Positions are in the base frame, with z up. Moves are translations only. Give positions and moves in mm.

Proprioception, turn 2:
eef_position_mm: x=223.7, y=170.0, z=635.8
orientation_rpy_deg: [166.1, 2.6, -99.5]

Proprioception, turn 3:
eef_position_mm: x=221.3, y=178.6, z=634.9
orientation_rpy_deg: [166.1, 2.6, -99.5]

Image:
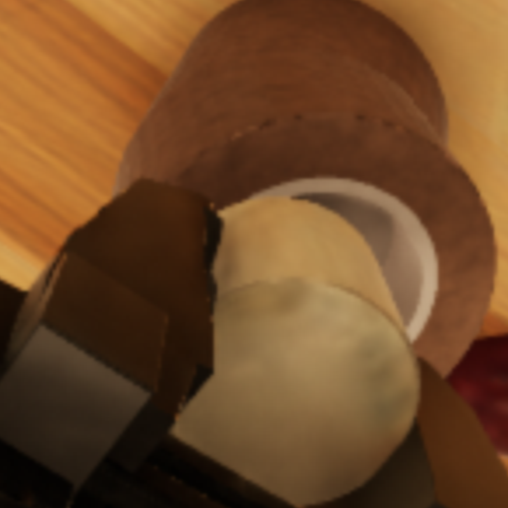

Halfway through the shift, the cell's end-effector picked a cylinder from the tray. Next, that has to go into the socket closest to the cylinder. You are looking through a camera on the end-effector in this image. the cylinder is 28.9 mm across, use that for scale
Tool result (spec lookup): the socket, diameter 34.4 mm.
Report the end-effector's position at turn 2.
x=223.7, y=170.0, z=635.8

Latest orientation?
[166.1, 2.6, -99.5]
